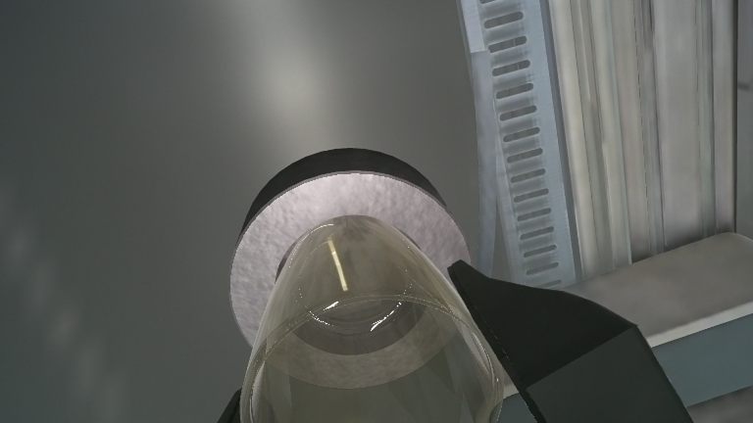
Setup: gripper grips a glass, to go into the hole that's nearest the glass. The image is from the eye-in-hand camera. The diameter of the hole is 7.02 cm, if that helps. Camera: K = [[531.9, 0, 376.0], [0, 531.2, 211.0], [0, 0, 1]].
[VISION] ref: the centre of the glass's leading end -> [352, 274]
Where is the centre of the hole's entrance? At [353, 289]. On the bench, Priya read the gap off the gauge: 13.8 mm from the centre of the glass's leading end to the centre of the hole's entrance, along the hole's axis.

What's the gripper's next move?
Shift the glass 15 mm away from the camera. Then guide it straight in.
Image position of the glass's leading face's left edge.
[286, 283]
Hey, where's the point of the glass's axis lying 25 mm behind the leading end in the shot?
[357, 305]
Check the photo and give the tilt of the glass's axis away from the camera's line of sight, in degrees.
28.4°
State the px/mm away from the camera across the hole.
2.0
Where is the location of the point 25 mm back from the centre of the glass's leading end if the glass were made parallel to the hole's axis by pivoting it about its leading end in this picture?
[355, 305]
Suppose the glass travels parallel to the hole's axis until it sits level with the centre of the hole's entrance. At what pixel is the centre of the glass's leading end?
[350, 259]
